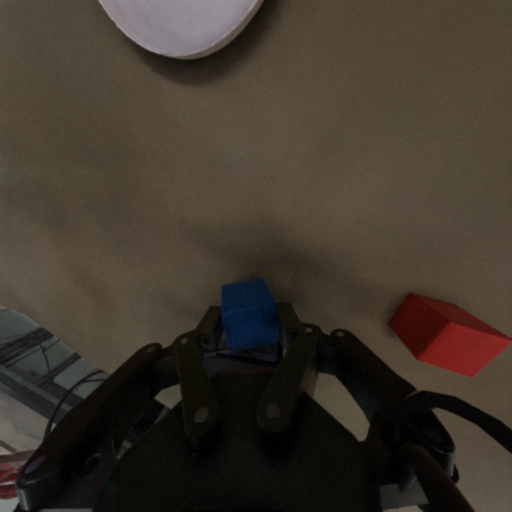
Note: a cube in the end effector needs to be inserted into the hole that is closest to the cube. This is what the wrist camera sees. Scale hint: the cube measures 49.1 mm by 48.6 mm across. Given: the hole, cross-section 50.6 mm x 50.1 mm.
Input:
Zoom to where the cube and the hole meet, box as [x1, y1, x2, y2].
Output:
[210, 280, 320, 390]
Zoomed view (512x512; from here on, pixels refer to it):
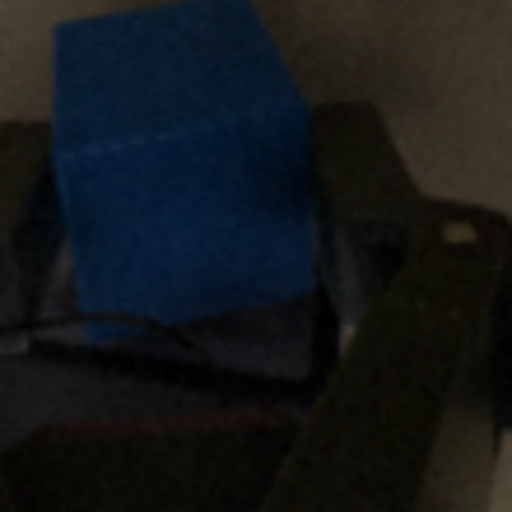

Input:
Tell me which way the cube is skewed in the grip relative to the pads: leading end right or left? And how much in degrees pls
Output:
0 degrees

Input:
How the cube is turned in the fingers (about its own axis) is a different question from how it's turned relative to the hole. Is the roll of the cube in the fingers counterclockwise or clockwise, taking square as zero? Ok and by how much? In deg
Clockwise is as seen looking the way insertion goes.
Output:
10 degrees counterclockwise

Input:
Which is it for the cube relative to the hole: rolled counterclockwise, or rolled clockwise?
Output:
counterclockwise

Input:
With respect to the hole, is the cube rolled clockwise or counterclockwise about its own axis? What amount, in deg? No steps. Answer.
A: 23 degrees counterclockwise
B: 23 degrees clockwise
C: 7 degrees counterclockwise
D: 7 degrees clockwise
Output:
A

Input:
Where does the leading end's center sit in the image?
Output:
[185, 233]

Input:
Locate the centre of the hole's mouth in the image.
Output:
[188, 237]

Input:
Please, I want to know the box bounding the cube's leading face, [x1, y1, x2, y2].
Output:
[79, 146, 316, 351]

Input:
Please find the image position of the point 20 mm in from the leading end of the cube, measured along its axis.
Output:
[178, 166]

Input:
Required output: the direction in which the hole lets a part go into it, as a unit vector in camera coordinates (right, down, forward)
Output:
[0.05, 0.95, 0.31]

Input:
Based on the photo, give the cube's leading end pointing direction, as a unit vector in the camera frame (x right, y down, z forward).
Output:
[0.07, 0.94, 0.34]

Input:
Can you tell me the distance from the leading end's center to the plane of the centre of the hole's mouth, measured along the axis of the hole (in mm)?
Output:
3.4

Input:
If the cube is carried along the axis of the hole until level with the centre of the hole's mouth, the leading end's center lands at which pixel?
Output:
[186, 244]

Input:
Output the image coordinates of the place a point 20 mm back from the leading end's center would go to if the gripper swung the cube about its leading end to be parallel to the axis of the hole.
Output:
[180, 164]
